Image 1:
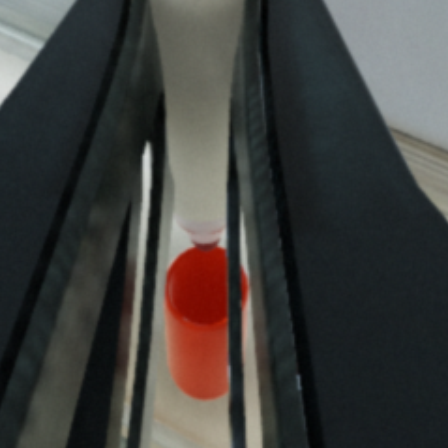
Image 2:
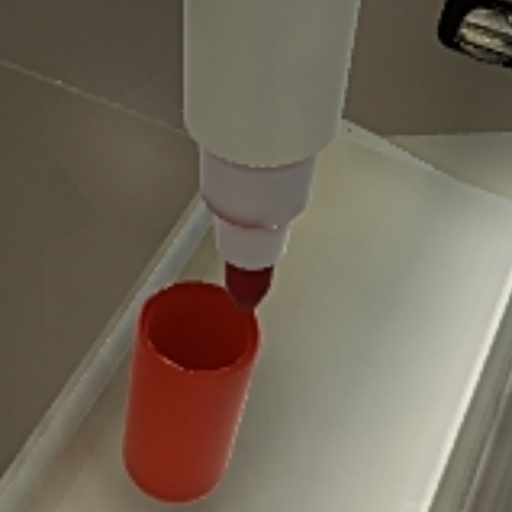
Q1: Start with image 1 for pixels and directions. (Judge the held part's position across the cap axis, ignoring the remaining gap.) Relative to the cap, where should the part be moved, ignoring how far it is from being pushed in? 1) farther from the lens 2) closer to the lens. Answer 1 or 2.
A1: 2
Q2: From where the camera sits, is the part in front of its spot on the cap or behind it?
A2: behind
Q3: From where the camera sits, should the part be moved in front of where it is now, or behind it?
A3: in front
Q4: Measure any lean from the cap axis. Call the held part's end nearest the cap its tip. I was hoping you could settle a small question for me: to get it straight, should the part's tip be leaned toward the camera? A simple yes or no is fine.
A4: Yes
